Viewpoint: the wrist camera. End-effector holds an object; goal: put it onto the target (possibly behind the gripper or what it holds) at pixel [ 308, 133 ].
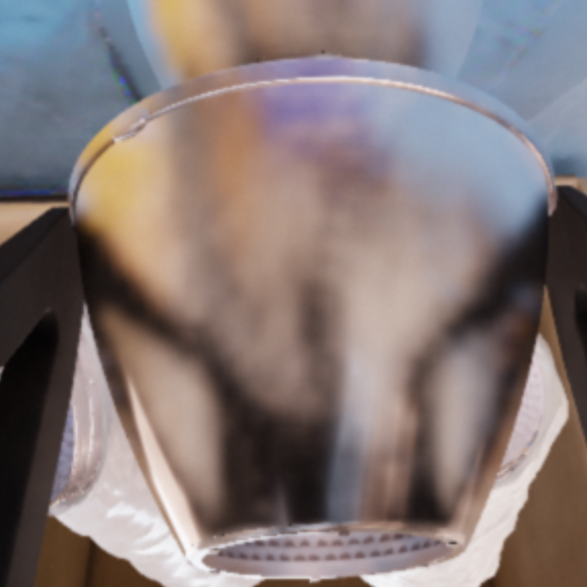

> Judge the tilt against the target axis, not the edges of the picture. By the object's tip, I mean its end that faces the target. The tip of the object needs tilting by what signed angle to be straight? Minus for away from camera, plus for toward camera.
-4°
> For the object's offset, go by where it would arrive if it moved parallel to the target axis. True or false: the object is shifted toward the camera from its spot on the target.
False
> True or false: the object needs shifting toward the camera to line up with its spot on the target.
True
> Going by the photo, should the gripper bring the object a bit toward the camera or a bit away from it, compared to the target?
A bit toward the camera, 9.8 mm.
